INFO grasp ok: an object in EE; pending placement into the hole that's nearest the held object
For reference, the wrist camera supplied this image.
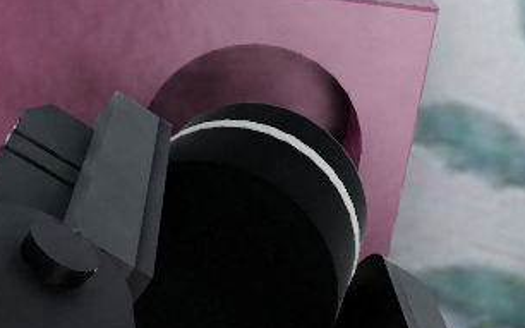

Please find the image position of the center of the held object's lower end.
(263, 198)

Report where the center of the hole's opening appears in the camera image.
(251, 149)

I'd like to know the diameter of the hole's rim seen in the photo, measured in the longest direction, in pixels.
222

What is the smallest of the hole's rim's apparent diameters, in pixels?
202

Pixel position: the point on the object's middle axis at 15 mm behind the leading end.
(225, 258)

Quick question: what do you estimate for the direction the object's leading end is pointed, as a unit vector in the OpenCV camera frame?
[0.23, -0.32, 0.92]

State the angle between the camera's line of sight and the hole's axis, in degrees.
24

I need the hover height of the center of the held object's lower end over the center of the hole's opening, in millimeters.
7

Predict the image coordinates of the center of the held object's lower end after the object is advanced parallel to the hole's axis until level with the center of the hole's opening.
(261, 172)

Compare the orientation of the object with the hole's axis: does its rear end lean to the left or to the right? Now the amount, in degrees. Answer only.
19° left

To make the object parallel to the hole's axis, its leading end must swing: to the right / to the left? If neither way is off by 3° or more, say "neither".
Left

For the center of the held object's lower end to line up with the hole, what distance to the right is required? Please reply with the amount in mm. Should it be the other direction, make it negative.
-1

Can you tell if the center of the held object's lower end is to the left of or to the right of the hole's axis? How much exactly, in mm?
1 mm right

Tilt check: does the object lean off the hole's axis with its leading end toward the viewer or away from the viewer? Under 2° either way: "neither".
neither

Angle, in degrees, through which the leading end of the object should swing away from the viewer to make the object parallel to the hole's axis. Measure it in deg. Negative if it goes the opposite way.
-1

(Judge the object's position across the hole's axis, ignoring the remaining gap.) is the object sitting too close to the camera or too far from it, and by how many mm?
too far from the camera, 3 mm

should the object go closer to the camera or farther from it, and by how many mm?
closer to the camera, 3 mm

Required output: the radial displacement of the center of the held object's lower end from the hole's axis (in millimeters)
4
